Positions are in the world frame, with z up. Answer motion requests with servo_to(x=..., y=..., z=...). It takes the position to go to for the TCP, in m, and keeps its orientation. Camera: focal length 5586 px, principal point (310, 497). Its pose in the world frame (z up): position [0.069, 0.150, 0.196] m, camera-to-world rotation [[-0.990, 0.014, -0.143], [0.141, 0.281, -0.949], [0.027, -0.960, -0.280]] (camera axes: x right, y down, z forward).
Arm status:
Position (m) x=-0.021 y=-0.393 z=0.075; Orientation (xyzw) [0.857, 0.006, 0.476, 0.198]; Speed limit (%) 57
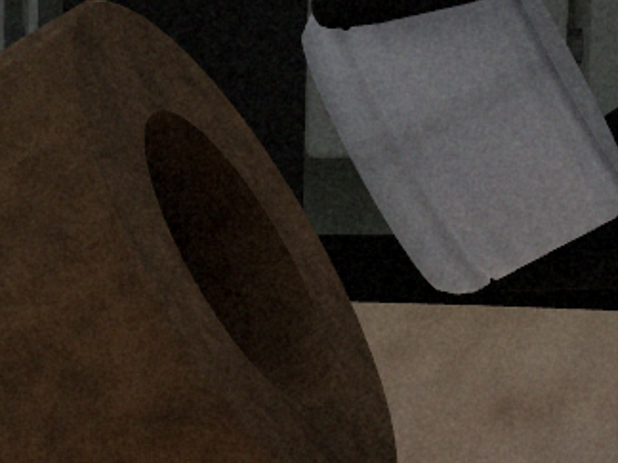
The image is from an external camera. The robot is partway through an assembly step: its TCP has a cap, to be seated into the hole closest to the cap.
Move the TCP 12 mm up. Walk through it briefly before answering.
Now at x=-0.021 y=-0.393 z=0.075
Move by x=0.000 y=0.000 z=0.012
x: -0.021 + 0.000 = -0.021
y: -0.393 + 0.000 = -0.393
z: 0.075 + 0.012 = 0.087
So: servo_to(x=-0.021, y=-0.393, z=0.087)
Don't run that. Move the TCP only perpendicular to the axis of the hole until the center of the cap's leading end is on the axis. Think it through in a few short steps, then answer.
Now at x=-0.021 y=-0.393 z=0.075
Move by x=-0.004 y=-0.008 z=-0.002
x: -0.021 - 0.004 = -0.025
y: -0.393 - 0.008 = -0.401
z: 0.075 - 0.002 = 0.073
So: servo_to(x=-0.025, y=-0.401, z=0.073)
